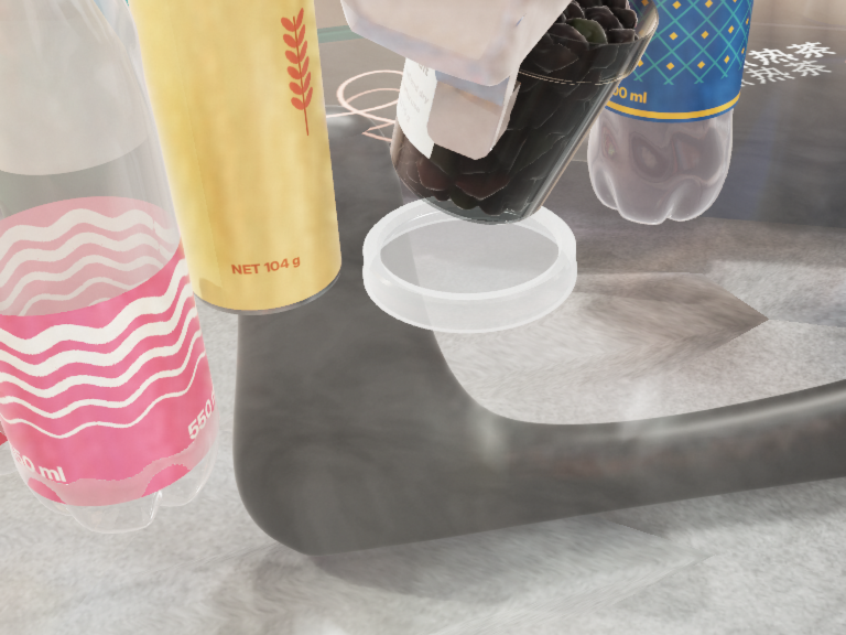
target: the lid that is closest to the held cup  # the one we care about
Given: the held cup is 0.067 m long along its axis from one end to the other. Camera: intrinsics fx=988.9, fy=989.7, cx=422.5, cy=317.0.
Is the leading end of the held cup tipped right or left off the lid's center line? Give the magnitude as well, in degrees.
left, 19 degrees
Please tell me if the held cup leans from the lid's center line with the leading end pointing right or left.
left
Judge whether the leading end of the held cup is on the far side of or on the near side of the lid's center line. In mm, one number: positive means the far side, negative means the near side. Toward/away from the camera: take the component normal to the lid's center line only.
2.8
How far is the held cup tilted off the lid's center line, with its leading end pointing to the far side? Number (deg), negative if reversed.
8
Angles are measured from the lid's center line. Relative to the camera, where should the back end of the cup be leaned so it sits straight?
Away from the camera
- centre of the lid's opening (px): (468, 241)
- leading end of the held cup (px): (467, 172)
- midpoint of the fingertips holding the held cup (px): (508, 86)
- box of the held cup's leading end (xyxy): [390, 123, 543, 226]
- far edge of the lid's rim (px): (468, 196)
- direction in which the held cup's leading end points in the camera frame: [-0.28, 0.69, 0.67]
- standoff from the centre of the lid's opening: 23.3 mm
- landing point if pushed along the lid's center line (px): (468, 237)
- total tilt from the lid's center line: 21 degrees
